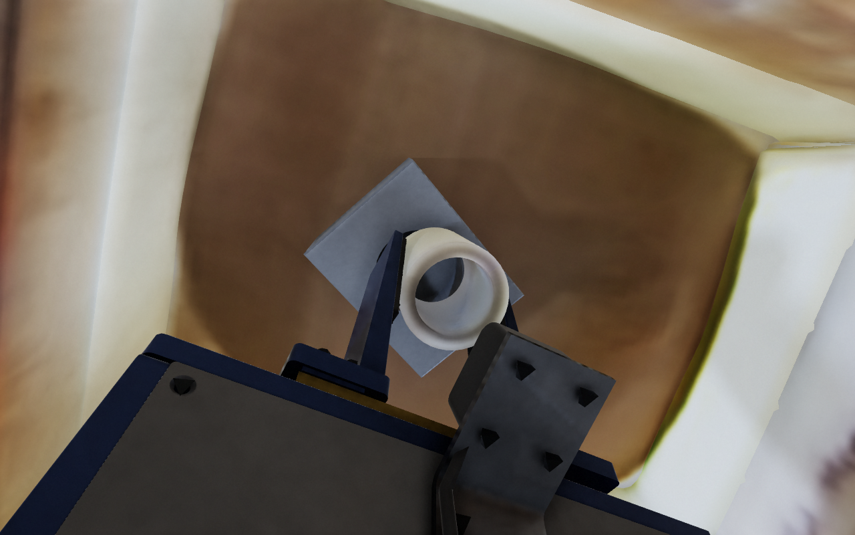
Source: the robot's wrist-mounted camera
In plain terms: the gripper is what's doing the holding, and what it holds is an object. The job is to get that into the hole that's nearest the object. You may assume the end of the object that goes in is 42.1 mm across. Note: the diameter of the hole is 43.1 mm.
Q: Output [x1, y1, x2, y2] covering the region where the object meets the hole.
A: [330, 210, 520, 400]
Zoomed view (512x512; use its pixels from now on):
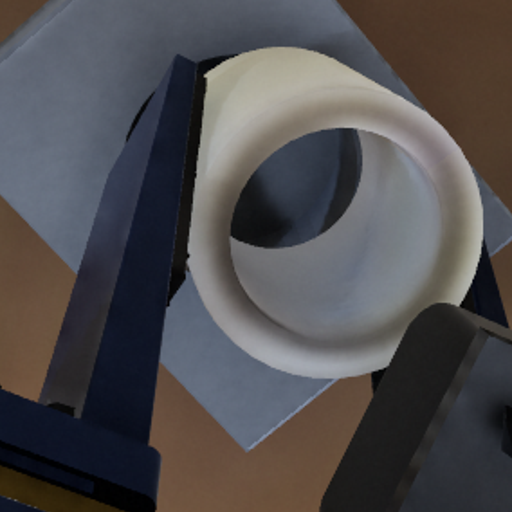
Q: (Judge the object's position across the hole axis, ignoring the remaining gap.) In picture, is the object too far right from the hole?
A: Yes
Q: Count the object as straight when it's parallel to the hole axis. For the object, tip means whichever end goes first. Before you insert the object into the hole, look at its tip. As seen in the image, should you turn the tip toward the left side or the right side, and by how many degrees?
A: The right side, 6 degrees
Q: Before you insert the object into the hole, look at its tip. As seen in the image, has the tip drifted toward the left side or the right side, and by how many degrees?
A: The left side, 6 degrees
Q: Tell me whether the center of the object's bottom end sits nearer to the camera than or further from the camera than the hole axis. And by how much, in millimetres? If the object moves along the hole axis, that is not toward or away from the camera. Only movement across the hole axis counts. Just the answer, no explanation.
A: 1.3 mm nearer
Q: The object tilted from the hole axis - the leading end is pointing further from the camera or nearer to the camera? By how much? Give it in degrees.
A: 1° further
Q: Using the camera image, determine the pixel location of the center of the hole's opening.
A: (240, 170)
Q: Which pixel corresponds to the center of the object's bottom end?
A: (278, 164)
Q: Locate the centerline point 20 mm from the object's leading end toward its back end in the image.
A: (301, 191)
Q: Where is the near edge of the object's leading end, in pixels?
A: (245, 51)
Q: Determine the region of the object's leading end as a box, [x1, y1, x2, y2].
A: [160, 47, 392, 278]
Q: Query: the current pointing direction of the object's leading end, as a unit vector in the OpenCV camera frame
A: [-0.17, -0.20, 0.96]
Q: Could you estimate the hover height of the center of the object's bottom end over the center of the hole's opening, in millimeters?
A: 8.2
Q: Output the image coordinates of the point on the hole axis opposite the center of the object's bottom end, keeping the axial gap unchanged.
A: (243, 182)
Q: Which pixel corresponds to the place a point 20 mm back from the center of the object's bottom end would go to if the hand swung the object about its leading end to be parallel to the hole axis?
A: (289, 196)
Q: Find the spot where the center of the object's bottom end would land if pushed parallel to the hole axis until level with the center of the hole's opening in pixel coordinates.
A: (274, 153)
